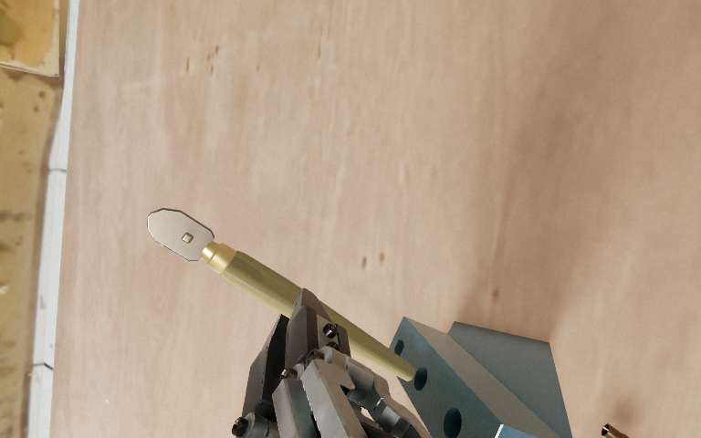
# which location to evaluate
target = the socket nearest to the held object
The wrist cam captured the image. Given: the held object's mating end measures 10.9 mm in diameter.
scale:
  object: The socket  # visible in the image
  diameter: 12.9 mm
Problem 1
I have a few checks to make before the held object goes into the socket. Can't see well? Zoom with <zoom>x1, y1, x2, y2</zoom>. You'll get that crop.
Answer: <zoom>320, 310, 440, 430</zoom>
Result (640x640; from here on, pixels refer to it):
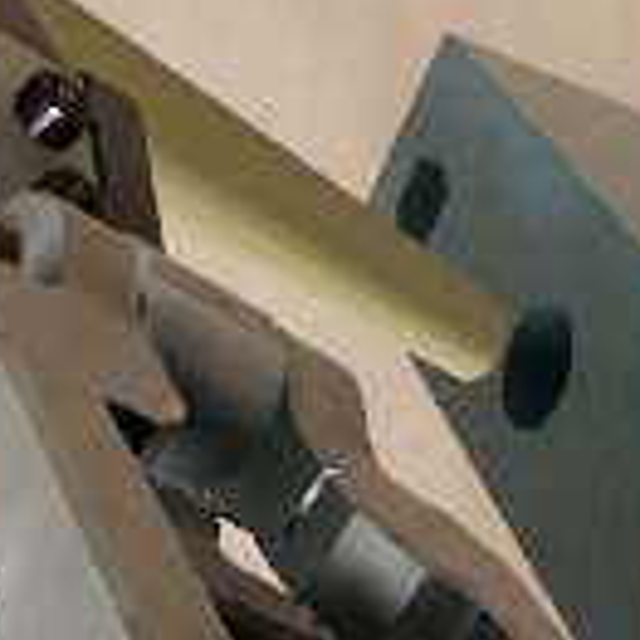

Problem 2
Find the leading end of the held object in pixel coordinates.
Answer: (477, 337)

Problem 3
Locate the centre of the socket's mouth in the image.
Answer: (536, 364)

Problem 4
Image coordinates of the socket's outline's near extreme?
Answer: (568, 376)

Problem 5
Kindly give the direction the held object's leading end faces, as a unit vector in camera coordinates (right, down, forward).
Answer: [0.76, 0.57, 0.31]

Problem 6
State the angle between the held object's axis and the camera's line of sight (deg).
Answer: 52

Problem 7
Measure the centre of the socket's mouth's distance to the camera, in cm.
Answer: 21.7 cm

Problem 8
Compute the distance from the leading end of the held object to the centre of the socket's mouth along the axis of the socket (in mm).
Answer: 6.1

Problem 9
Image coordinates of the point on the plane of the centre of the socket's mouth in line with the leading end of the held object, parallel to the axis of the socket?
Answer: (528, 357)

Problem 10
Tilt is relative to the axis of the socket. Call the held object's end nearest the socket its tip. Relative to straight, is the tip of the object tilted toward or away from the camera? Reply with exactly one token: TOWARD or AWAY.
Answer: AWAY

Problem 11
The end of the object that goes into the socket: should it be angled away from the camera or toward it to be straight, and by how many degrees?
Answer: Toward the camera, 11°

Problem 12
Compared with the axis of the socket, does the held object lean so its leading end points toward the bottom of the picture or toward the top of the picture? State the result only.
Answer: down

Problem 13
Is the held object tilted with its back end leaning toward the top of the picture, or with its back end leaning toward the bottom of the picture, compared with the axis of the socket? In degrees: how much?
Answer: 8 degrees up
